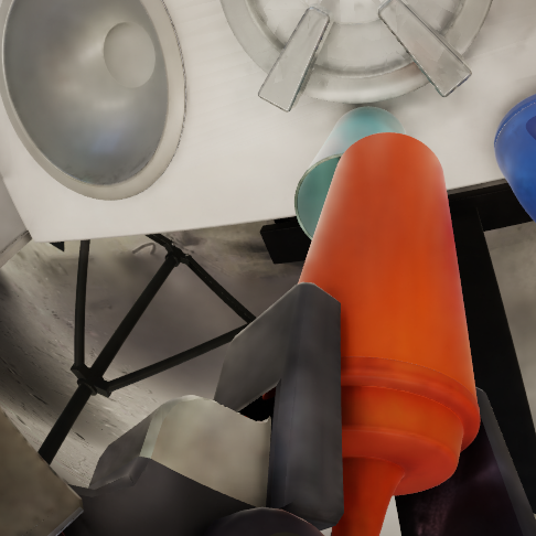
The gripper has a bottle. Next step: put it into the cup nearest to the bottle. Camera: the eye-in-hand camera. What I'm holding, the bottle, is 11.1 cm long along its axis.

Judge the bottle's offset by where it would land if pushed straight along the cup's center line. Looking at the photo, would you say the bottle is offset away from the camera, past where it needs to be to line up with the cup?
No
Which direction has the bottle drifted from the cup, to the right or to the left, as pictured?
It has drifted to the right.
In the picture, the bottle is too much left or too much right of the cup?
Too much right
